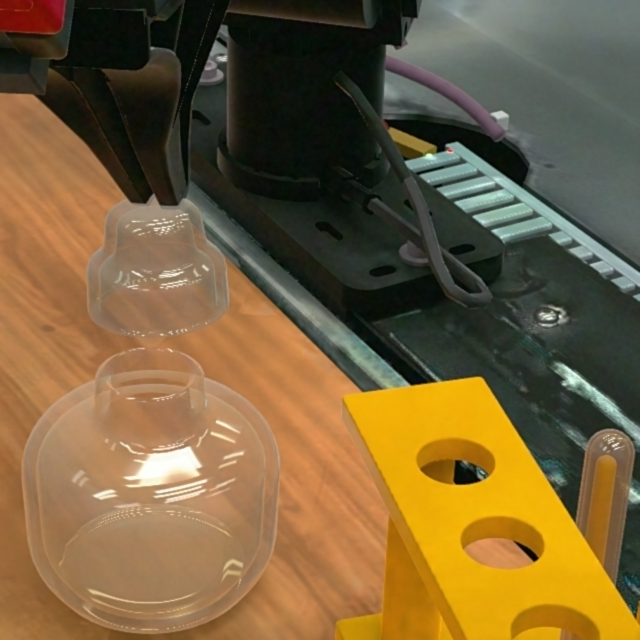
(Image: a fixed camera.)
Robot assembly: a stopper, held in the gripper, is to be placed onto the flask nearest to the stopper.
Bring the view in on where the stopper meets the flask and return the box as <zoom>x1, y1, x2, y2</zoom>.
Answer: <zoom>0, 170, 290, 460</zoom>
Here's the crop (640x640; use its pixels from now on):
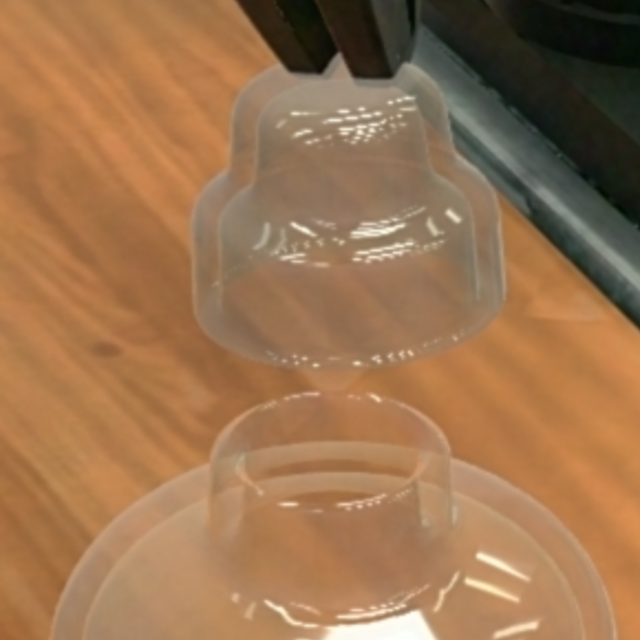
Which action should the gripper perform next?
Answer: Tilt the stopper's tail end 2.3 deg right and 6.2 deg toward the camera, pivoting on its lower end. Shift the stopper 2.8 mm left. Then push it straight on.
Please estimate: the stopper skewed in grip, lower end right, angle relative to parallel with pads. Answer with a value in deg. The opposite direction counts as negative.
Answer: 0.2
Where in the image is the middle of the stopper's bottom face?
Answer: (350, 304)
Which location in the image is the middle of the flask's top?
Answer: (330, 447)
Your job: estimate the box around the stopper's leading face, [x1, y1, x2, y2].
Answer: [194, 239, 505, 374]
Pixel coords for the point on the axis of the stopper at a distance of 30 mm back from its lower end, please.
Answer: (337, 82)
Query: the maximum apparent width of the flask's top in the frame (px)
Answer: 232 px
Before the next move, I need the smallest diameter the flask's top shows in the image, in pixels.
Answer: 127 px
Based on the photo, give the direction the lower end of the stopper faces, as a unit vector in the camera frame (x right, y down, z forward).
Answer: [0.02, 0.90, 0.44]
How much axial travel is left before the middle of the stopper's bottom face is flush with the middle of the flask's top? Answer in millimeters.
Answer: 20.9 mm
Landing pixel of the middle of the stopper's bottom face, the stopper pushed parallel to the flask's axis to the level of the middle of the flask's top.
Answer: (352, 444)
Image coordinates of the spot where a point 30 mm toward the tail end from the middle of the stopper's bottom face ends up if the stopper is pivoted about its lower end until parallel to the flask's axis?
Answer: (347, 94)
